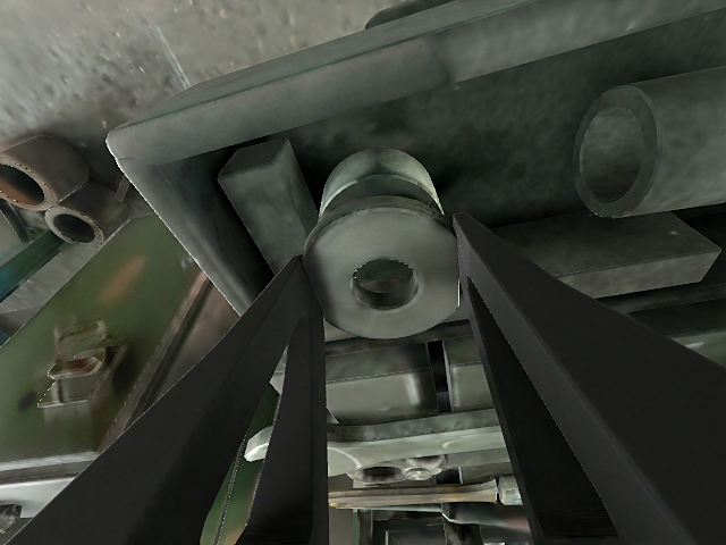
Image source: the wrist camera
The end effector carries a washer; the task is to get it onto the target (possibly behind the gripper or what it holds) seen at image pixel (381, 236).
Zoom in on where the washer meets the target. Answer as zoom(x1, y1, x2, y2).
zoom(240, 80, 490, 330)
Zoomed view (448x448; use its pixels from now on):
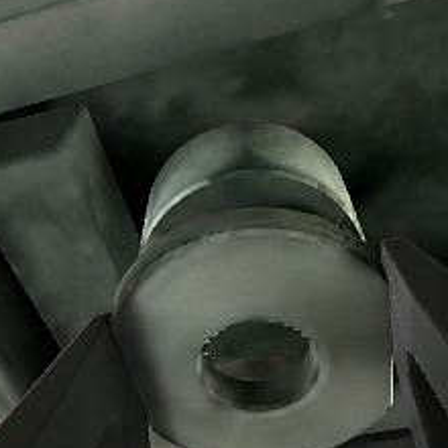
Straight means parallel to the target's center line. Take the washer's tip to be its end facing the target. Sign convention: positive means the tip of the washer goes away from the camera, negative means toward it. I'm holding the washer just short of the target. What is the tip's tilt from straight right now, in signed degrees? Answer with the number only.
3
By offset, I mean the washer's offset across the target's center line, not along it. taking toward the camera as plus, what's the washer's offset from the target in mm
-2.0 mm
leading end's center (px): [255, 339]
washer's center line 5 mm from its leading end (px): [256, 360]
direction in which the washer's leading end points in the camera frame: [0.02, -0.64, 0.77]
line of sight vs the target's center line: 36 degrees
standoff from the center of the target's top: 13.5 mm
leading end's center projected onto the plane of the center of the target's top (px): [251, 289]
